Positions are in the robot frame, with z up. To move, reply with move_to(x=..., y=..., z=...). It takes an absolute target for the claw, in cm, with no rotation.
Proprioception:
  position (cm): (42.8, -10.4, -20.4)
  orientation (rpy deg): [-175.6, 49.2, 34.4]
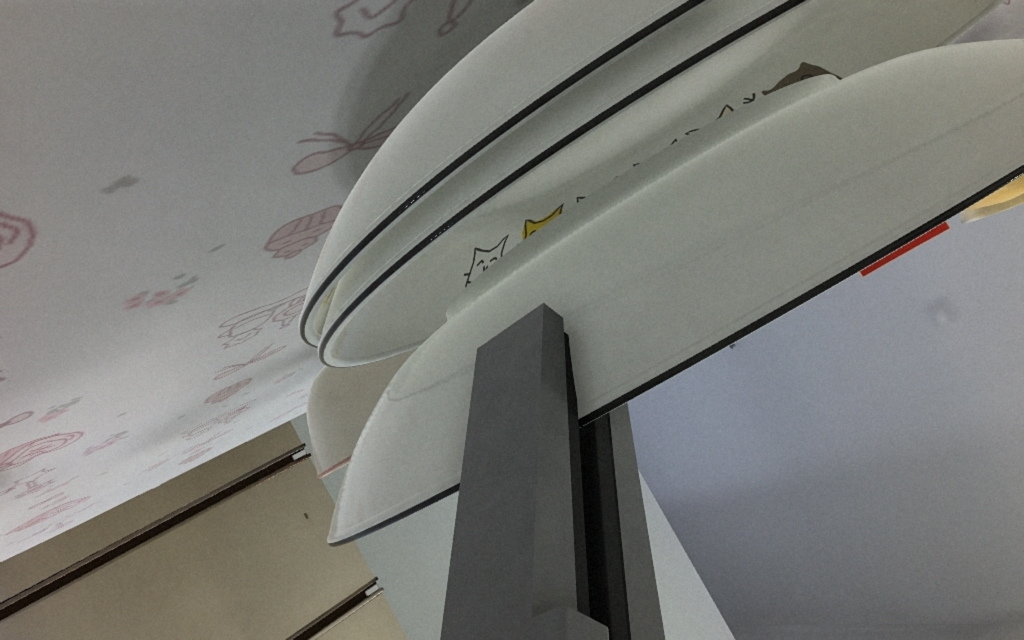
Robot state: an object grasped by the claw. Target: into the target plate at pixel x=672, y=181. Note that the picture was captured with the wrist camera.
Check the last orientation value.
[-175.6, 49.2, 34.4]

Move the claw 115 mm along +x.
move_to(x=54.3, y=-10.4, z=-20.4)
